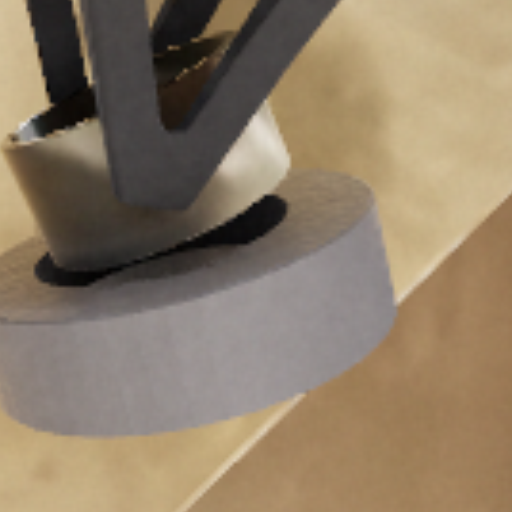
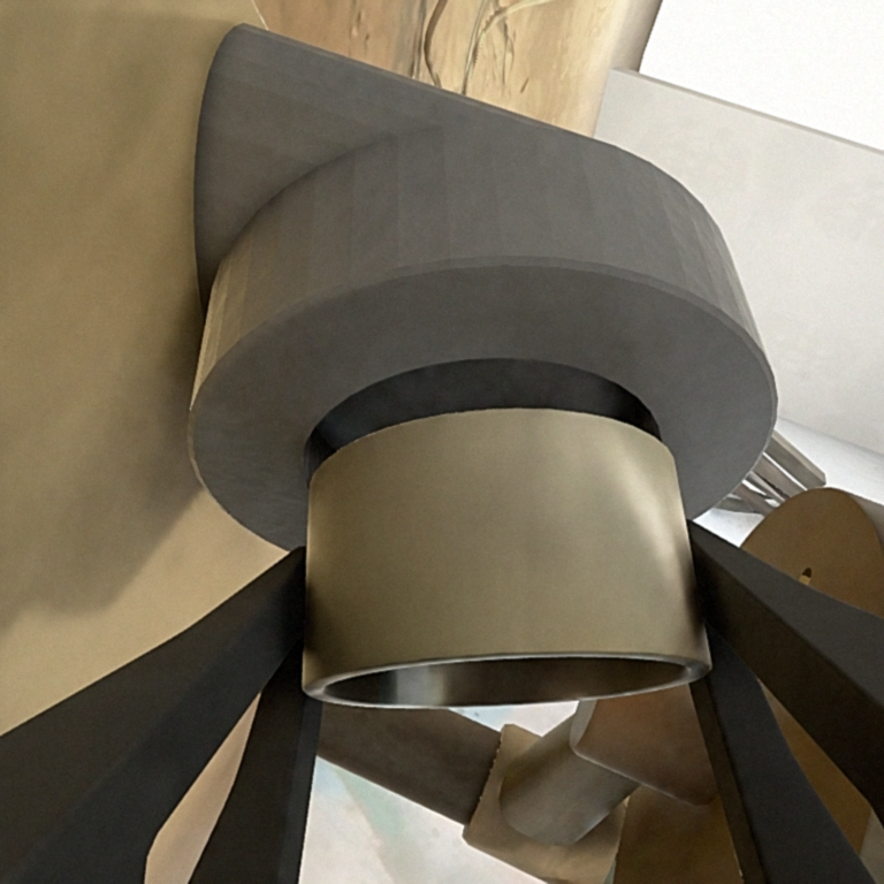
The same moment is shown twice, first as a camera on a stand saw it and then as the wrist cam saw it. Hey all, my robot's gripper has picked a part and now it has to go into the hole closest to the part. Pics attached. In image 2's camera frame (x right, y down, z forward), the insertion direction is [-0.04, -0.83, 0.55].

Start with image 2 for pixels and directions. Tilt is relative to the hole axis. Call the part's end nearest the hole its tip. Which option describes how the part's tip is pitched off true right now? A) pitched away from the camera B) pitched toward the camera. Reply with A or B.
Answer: B
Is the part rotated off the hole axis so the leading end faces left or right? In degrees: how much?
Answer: right, 0.6°
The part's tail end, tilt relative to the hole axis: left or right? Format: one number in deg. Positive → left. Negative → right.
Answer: 0.6
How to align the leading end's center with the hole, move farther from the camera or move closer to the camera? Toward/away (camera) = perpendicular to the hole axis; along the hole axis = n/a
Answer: farther
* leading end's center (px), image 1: (167, 210)
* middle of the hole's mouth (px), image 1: (156, 236)
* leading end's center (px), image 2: (490, 489)
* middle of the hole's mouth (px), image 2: (481, 472)
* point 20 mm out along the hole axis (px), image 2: (489, 586)
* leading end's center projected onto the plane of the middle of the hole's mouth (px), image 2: (487, 460)
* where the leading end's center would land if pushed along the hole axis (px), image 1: (173, 232)
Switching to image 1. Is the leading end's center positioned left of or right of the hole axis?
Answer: right
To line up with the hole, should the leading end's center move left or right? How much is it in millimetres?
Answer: left, 4 mm
